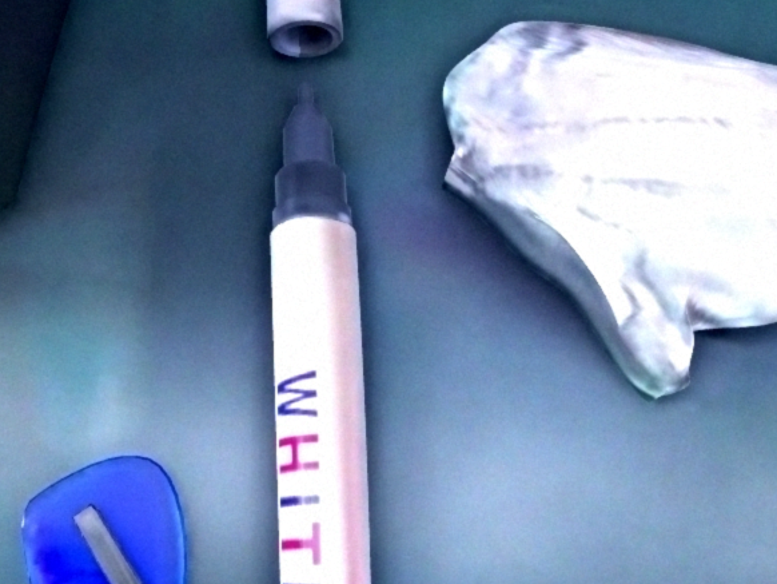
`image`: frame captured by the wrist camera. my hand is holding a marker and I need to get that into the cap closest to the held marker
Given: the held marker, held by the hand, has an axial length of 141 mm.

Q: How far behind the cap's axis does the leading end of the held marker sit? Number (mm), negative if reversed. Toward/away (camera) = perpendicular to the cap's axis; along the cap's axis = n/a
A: 1.9

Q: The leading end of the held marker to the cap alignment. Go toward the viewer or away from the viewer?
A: toward

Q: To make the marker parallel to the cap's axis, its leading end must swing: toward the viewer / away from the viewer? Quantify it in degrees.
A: toward, 2.8°

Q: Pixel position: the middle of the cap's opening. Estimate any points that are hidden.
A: [305, 39]

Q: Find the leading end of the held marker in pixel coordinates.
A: [304, 82]

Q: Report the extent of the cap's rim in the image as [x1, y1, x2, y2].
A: [278, 25, 333, 53]

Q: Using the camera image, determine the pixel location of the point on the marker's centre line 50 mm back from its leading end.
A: [316, 310]

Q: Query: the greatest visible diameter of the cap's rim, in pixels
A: 55 px

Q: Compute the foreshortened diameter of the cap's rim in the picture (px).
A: 28 px

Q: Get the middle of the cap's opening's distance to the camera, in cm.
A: 18.3 cm

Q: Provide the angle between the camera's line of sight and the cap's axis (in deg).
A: 57.3°

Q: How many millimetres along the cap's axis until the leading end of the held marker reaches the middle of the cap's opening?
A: 9.5 mm

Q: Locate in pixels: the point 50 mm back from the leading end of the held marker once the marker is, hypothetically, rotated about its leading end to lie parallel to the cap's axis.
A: [315, 314]

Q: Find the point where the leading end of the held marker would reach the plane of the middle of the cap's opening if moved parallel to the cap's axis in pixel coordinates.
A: [302, 44]
